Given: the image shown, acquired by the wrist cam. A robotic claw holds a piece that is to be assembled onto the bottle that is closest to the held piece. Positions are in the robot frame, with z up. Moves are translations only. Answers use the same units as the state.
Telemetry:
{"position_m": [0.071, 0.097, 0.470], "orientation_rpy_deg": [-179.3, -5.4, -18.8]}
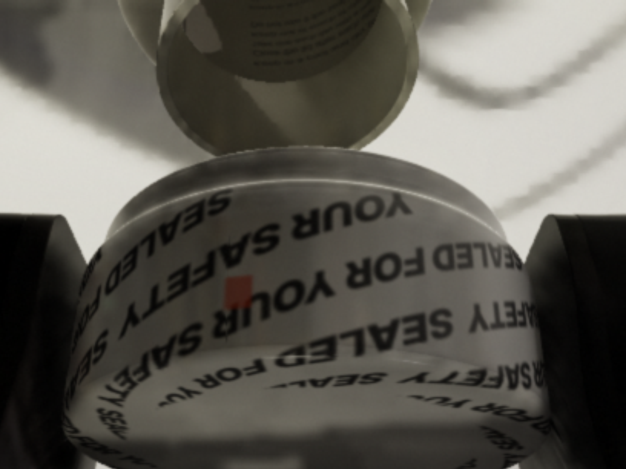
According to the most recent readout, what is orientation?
[-179.3, -5.4, -18.8]
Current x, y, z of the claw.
[0.071, 0.097, 0.470]
